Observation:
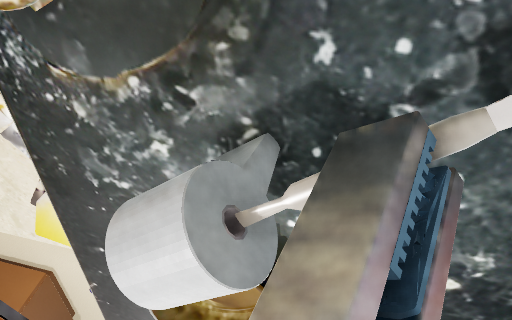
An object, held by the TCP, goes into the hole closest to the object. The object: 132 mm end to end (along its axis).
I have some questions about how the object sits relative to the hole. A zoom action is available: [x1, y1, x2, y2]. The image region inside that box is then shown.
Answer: [200, 160, 320, 280]
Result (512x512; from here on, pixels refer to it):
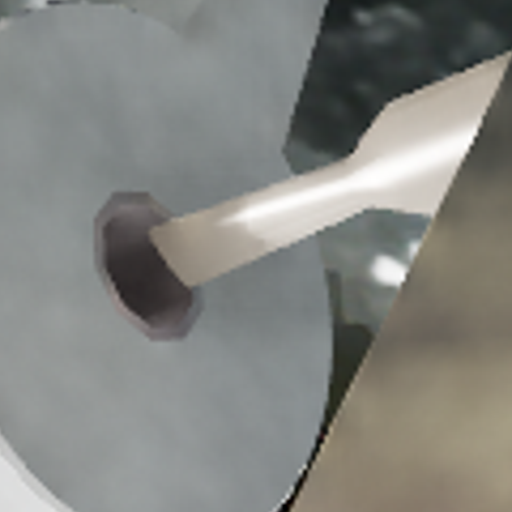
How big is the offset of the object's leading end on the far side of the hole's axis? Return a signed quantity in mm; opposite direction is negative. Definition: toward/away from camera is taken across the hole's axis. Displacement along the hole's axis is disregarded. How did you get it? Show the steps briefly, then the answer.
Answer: Leading end at (169, 258), hole at (149, 265)
Gap along the axis ≈ 3.5 mm
Pushed straight in, it lands at (137, 270)
Its miss has a component of 13.2 px to the near side
Scale that way ≈ 8.59 px/mm
Offset = 13.2 / 8.59 = 1.5 mm
Final answer: -1.5
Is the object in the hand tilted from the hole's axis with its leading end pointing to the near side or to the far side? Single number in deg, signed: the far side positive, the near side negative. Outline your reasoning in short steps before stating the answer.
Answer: If it were straight, the object would be seen about 49° from end-on
It's seen about 55° from end-on
Its tail end leans 55 - 49 = 6° to the far side, so its leading end points to the near side
Final answer: -6
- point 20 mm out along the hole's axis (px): (344, 195)
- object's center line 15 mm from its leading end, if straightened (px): (317, 205)
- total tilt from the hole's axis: 6 degrees
